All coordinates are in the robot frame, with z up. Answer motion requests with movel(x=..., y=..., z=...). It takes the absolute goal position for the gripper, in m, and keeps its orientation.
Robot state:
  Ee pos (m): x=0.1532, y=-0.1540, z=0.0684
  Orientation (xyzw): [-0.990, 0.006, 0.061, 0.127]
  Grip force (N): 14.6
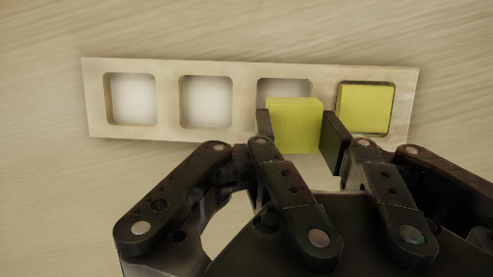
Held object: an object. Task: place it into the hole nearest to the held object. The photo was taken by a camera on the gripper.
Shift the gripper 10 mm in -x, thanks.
movel(x=0.1432, y=-0.1540, z=0.0684)
